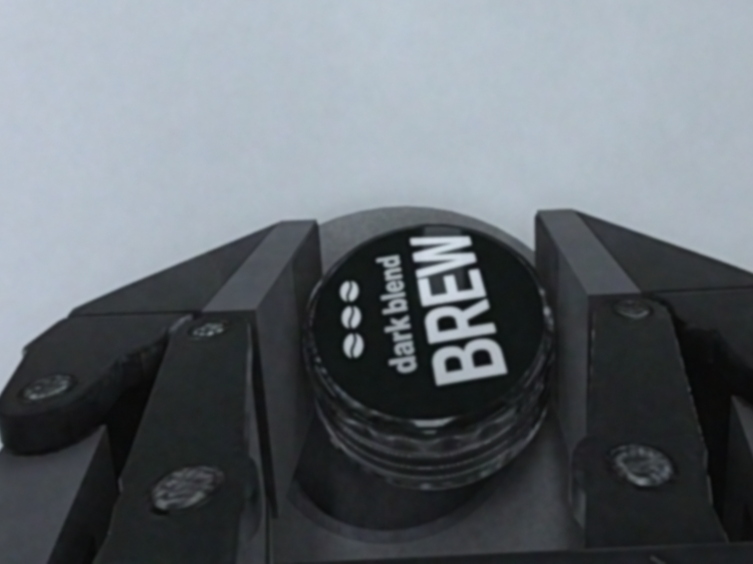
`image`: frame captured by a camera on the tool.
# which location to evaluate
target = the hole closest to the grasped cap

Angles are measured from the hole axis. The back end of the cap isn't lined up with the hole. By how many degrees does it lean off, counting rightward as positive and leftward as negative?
+4°
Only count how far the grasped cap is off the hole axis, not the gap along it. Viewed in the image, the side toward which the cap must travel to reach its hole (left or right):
Left
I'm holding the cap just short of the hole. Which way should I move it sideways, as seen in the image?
Left.
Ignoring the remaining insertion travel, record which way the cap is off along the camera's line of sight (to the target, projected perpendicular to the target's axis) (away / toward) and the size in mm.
Toward, 2.3 mm
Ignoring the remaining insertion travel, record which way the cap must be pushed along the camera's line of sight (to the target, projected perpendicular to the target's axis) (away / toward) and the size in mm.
Away, 2.3 mm
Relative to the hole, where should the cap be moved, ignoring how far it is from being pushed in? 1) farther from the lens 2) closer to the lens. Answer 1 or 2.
1
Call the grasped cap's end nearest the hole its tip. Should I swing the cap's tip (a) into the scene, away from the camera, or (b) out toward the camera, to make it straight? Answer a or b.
a
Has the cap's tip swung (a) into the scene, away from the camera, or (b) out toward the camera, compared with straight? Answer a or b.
b
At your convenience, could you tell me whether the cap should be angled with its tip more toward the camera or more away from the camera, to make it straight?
Away
